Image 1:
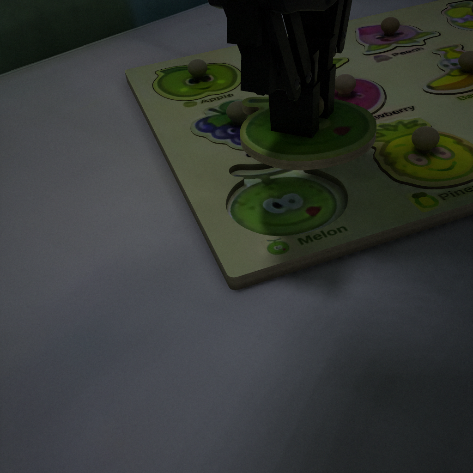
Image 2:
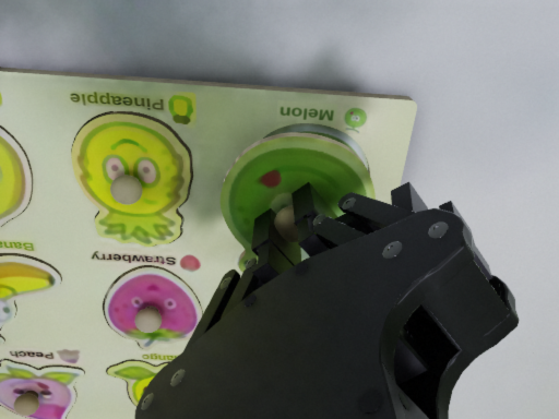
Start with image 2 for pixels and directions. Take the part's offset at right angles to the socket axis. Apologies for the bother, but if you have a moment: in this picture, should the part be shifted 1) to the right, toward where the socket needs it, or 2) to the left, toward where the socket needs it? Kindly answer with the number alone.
1
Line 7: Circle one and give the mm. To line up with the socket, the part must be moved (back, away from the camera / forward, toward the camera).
Back, away from the camera, 9.4 mm
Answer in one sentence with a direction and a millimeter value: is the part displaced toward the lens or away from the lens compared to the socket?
It is displaced 9.4 mm toward the lens.
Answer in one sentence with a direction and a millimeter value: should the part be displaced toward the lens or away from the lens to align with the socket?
It should be displaced 9.4 mm away from the lens.
